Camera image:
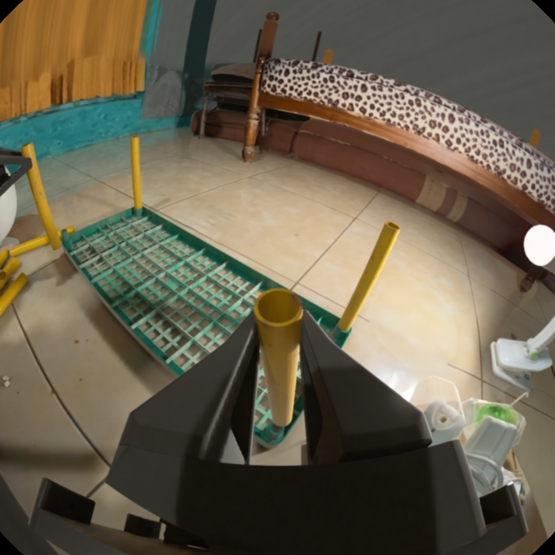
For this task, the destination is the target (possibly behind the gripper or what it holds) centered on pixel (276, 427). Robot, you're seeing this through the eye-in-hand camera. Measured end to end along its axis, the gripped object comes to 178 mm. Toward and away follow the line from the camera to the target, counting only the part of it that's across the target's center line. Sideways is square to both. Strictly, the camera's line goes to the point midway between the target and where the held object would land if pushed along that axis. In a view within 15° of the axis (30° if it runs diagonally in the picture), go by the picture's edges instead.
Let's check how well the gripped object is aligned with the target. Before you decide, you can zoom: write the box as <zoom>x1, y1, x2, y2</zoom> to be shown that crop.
<zoom>240, 350, 340, 450</zoom>
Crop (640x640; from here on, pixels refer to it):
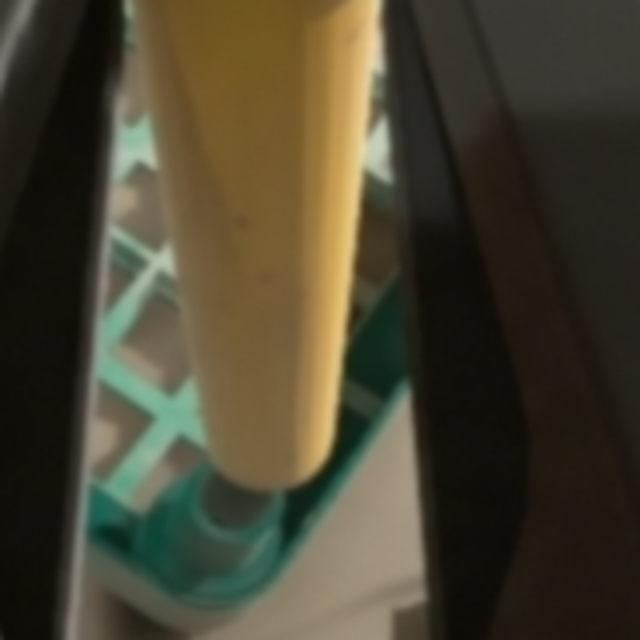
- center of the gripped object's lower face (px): (267, 431)
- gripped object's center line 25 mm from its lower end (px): (266, 390)
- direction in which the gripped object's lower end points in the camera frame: [0.02, 0.71, 0.71]
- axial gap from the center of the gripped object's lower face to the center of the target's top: 11.5 mm
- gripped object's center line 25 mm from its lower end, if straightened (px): (301, 375)
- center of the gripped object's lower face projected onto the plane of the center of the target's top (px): (254, 454)

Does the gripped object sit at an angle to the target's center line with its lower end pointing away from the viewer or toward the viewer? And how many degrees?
away, 10.3 degrees

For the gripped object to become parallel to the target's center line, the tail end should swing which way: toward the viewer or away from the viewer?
away

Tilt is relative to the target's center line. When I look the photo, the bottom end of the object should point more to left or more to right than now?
left

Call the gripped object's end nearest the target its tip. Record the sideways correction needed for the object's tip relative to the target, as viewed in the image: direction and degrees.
Left, 7.2°

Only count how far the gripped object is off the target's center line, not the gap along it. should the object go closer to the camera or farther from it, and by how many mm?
closer to the camera, 8.0 mm

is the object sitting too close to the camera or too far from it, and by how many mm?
too far from the camera, 8.0 mm
